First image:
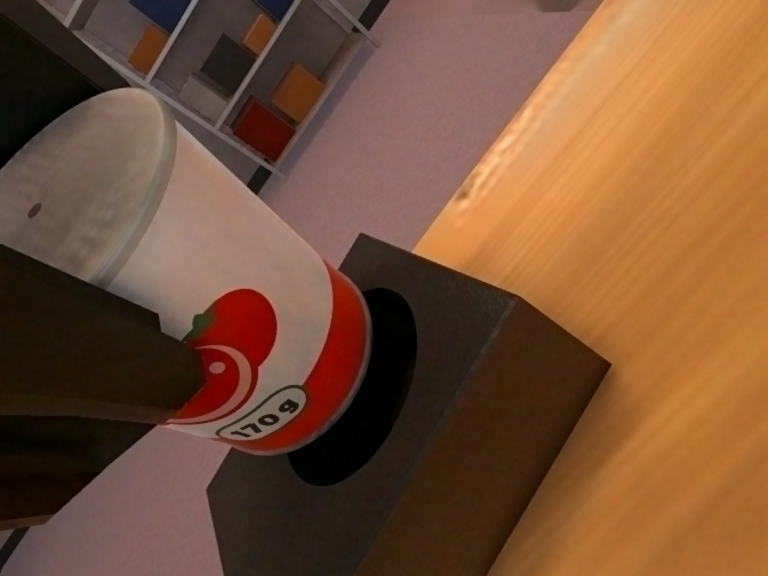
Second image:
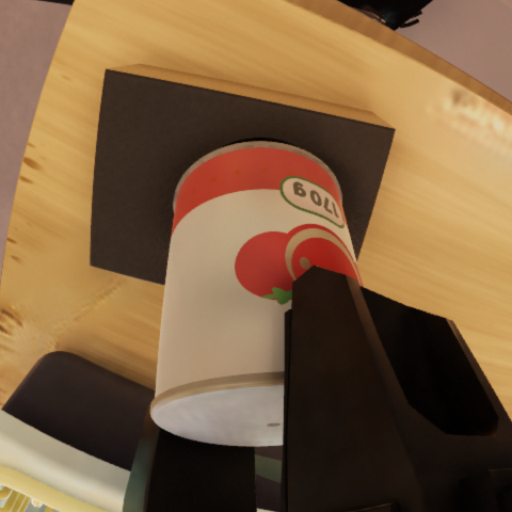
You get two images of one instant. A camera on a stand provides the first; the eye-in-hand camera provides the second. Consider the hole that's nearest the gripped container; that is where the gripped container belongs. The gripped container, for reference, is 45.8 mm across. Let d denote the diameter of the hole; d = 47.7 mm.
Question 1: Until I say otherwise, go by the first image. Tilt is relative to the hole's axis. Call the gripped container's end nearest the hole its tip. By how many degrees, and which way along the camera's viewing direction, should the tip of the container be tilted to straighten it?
24° toward the camera

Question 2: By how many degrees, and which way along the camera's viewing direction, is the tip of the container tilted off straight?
24° away from the camera

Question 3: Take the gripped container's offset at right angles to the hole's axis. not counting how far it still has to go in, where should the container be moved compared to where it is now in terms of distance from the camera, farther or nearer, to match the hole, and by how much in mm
nearer, 7.2 mm

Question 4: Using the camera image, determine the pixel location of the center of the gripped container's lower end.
(285, 353)

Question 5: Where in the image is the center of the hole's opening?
(343, 378)

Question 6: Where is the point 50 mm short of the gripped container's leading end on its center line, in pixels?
(92, 243)

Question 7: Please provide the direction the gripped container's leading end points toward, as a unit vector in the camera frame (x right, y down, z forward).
[0.42, 0.44, 0.79]

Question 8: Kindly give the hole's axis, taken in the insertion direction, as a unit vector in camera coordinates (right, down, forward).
[0.73, 0.44, 0.52]

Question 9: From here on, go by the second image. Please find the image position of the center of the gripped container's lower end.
(258, 207)

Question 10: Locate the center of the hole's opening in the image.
(261, 213)

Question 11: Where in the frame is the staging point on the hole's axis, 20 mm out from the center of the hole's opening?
(258, 242)

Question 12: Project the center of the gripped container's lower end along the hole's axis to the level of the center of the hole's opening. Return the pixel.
(260, 191)

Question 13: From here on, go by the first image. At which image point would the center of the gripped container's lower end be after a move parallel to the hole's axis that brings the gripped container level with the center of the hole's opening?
(329, 372)
